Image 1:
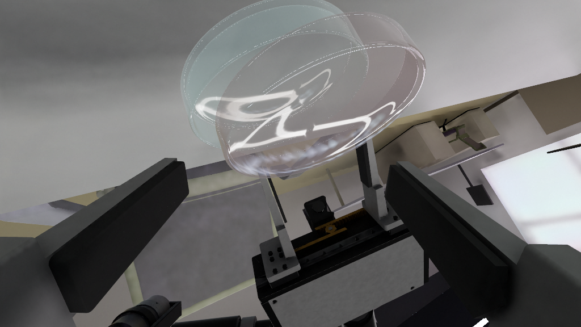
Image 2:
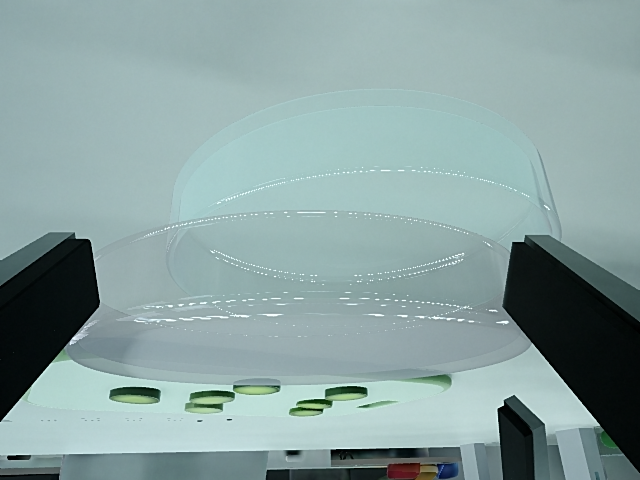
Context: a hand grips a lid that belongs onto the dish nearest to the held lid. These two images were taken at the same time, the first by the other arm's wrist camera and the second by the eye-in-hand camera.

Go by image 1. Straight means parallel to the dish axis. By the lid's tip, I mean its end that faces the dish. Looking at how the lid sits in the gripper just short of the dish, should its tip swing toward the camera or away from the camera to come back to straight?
Its tip should swing 4° toward the camera.
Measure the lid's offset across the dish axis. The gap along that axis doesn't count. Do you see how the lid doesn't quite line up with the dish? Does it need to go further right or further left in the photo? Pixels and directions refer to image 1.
It needs to go further left.
